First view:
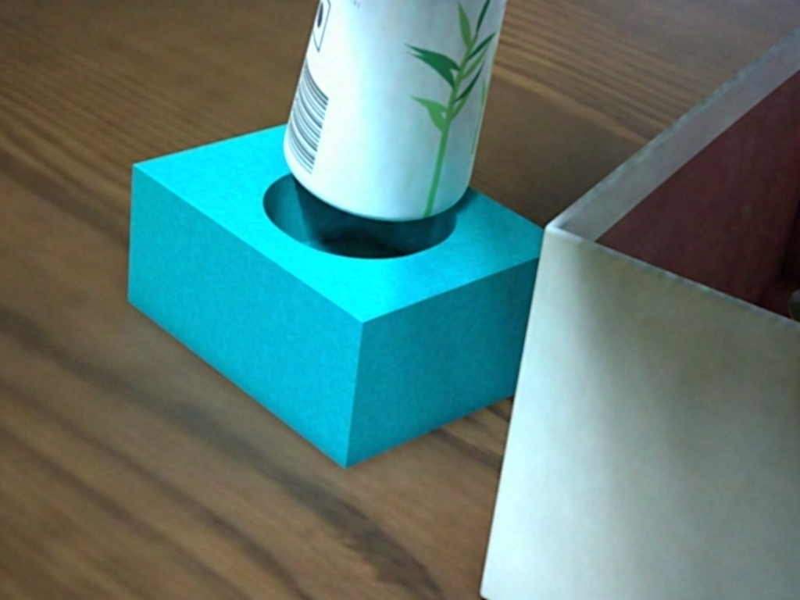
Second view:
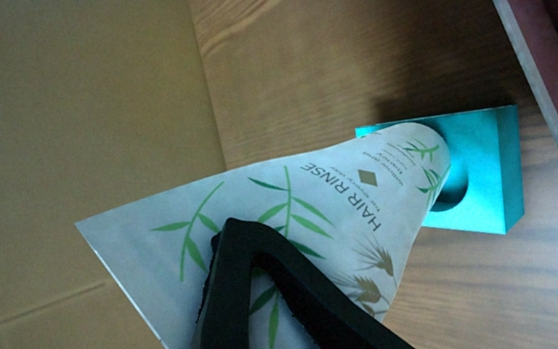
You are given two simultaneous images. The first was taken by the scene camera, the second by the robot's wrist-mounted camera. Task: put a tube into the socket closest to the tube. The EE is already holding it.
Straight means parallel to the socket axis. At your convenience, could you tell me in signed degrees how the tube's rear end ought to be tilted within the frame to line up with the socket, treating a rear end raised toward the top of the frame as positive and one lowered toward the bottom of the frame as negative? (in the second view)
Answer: +6°

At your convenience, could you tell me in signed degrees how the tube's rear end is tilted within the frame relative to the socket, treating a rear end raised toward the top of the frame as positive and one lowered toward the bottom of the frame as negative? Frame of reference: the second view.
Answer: -6°

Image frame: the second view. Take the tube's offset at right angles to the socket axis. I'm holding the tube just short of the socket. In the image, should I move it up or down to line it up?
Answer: down

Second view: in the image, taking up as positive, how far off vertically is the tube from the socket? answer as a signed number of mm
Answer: +11 mm

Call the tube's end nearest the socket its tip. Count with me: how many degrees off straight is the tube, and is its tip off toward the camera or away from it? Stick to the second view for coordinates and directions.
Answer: 9 degrees, away from the camera.

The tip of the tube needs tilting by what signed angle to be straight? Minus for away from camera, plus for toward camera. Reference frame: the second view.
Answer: +9°

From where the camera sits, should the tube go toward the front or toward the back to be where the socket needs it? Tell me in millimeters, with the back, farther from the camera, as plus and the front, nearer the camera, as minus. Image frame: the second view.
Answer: -3 mm

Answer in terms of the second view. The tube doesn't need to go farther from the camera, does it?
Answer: No, it doesn't.
